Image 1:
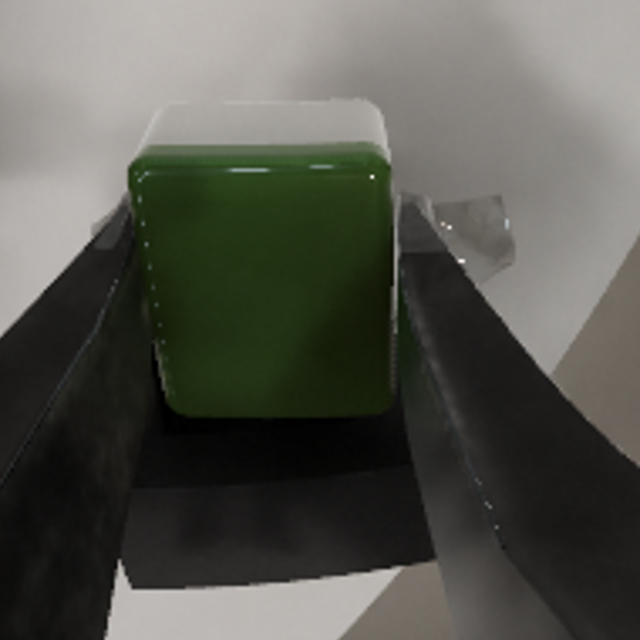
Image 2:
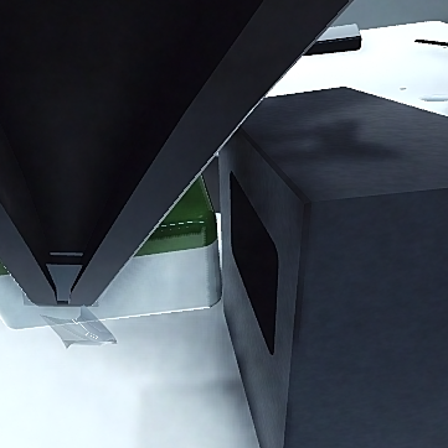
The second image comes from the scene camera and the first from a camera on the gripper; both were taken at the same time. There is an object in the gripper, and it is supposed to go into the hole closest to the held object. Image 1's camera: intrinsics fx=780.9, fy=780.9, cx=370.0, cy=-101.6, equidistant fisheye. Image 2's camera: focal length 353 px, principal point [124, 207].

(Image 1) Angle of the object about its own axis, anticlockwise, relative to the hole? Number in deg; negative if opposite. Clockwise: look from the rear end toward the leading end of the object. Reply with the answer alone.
-8

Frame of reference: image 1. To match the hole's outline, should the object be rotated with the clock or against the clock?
against

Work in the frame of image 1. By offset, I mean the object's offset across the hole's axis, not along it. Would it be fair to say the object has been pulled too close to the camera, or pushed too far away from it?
pulled

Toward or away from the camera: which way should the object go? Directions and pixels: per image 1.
Away from the camera

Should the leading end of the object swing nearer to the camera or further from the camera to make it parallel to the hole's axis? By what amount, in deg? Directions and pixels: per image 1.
3° further

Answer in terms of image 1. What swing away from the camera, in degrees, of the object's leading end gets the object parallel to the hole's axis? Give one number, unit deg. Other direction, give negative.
3

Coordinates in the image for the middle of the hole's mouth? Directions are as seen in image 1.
[248, 382]

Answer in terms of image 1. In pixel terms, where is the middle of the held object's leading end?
[283, 377]

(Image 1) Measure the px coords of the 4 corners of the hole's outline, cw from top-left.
[148, 343], [338, 330], [363, 419], [144, 435]

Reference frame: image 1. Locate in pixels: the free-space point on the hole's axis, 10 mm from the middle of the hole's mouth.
[243, 339]

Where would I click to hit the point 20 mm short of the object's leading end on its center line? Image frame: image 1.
[273, 276]

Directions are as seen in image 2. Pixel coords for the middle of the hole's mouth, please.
[248, 251]

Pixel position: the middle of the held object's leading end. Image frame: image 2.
[206, 212]

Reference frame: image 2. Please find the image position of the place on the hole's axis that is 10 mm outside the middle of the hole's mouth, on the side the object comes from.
[197, 255]

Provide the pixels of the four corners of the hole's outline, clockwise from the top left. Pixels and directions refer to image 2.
[229, 167], [279, 251], [273, 363], [231, 250]

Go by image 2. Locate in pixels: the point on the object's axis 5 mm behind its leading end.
[182, 216]

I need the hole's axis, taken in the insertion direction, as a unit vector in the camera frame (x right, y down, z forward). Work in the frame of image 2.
[0.99, -0.11, -0.12]

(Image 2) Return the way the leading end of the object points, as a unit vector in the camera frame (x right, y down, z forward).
[0.98, -0.16, -0.13]

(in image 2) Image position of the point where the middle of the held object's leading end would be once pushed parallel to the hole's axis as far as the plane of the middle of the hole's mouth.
[241, 209]

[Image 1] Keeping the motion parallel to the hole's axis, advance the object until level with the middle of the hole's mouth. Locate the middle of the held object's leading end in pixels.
[285, 407]

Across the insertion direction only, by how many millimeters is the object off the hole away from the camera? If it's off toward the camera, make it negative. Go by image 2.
+1.1 mm

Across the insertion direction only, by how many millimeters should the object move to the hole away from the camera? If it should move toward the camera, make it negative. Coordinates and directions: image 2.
-1.1 mm
